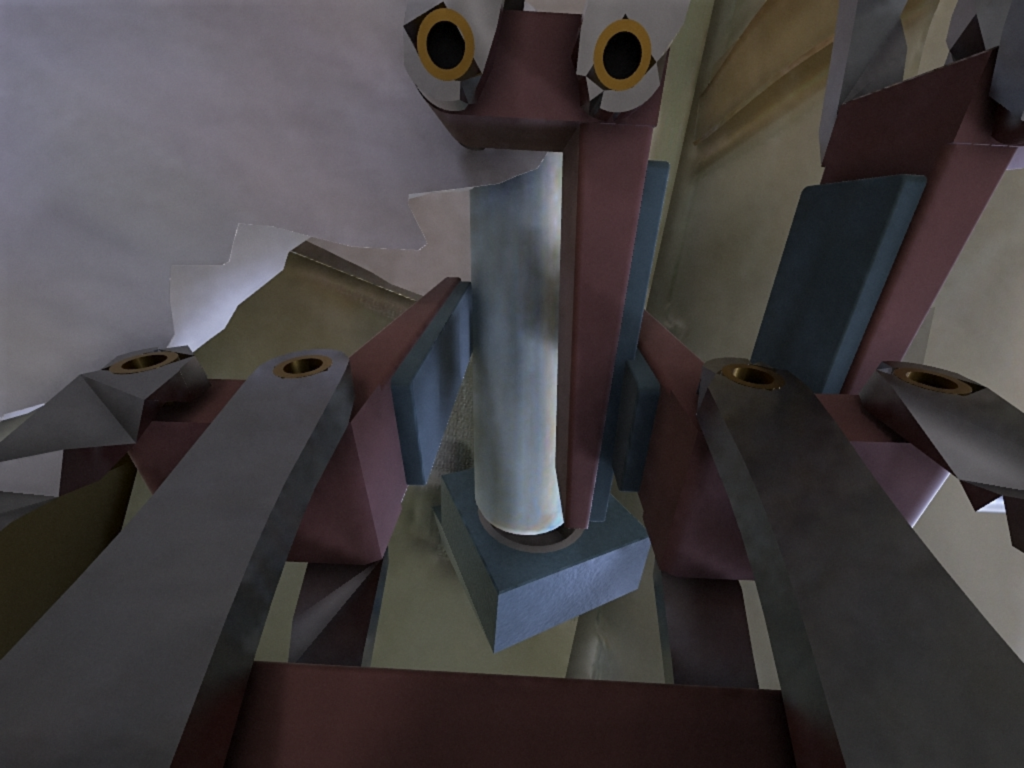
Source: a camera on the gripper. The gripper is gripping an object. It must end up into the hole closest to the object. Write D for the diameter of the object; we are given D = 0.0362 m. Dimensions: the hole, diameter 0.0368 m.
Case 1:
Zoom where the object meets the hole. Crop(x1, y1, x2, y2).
crop(240, 40, 820, 620)
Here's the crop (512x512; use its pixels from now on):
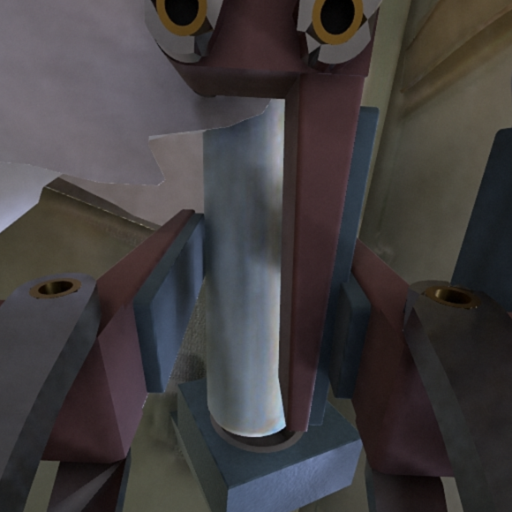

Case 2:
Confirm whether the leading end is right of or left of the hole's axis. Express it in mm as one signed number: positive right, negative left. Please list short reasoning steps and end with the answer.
Leading end at (252, 406), hole at (257, 414)
Gap along the axis ≈ 12.4 mm
Pushed straight in, it lands at (249, 429)
Its miss has a component of 6.1 px left
Scale that way ≈ 2.3 px/mm
Offset = 6.1 / 2.3 = 2.7 mm
So: -2.7

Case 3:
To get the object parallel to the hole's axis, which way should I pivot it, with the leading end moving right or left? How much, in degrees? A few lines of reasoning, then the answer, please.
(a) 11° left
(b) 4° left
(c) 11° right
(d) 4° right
Leading end at (252, 406)
50 mm back along its center line: (253, 291)
If it were straight, that would be at (264, 293)
The difference has a component of 11.1 px left
At about 2.87 px/mm, that's 11.1 / 2.87 = 3.9 mm
Its rear end leans asin(3.9 / 50) = 4° that way, so its leading end points right
So: b

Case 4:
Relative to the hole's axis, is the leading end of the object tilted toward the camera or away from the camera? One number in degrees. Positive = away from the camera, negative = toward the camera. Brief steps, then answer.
If it were straight, the object would be seen about 49° from end-on
It's seen about 50° from end-on
Its rear end leans 50 - 49 = 1° away from the camera, so its leading end points toward the camera
So: -1

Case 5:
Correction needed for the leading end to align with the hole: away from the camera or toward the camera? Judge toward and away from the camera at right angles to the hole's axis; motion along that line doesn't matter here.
away

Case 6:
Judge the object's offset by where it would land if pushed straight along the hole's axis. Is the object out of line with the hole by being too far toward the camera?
Yes

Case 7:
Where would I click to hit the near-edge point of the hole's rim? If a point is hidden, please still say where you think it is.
(254, 446)

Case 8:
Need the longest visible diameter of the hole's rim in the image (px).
83

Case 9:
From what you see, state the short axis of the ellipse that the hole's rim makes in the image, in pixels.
58

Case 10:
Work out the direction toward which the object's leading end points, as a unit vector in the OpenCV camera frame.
[0.01, 0.92, 0.39]
